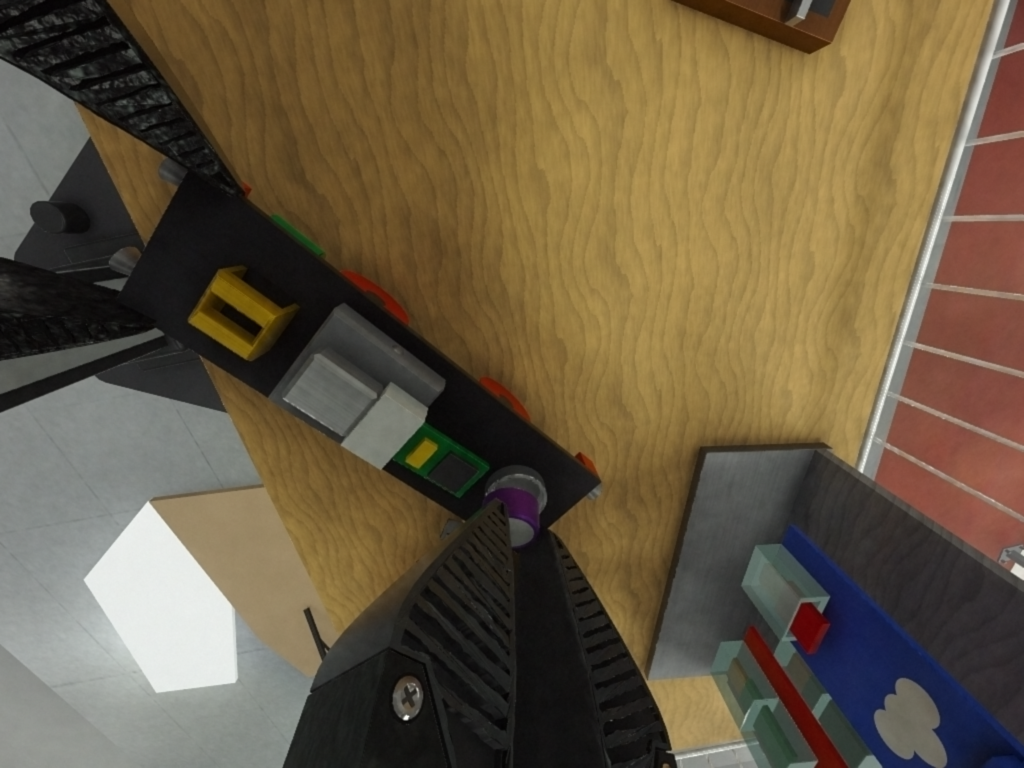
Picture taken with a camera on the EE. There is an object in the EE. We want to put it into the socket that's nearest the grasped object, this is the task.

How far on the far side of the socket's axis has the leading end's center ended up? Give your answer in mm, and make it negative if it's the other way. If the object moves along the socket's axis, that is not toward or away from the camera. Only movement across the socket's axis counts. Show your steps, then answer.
Leading end at [510, 504], socket at [516, 500]
Gap along the axis ≈ 14.8 mm
Pushed straight in, it lands at [507, 475]
Its miss has a component of 25.3 px towards the camera
Scale that way ≈ 2.22 px/mm
Offset = 25.3 / 2.22 = 11.4 mm
Answer: -11.4
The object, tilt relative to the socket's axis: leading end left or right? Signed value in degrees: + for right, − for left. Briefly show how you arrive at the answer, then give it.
Leading end at [510, 504]
10 mm back along its center line: [509, 532]
If it were straight, that would be at [513, 527]
The difference has a component of 4.7 px left
At about 3.37 px/mm, that's 4.7 / 3.37 = 1.4 mm
Its back end leans asin(1.4 / 10) = 8° that way, so its leading end points right
Answer: 8
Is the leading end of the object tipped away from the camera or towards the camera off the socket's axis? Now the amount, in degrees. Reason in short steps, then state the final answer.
If it were straight, the object would be seen about 42° from end-on
It's seen about 53° from end-on
Its back end leans 53 - 42 = 11° away from the camera, so its leading end points towards the camera
Answer: towards, 11°
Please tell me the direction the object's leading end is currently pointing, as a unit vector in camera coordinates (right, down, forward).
[0.04, -0.58, 0.81]
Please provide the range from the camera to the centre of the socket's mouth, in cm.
14.5 cm
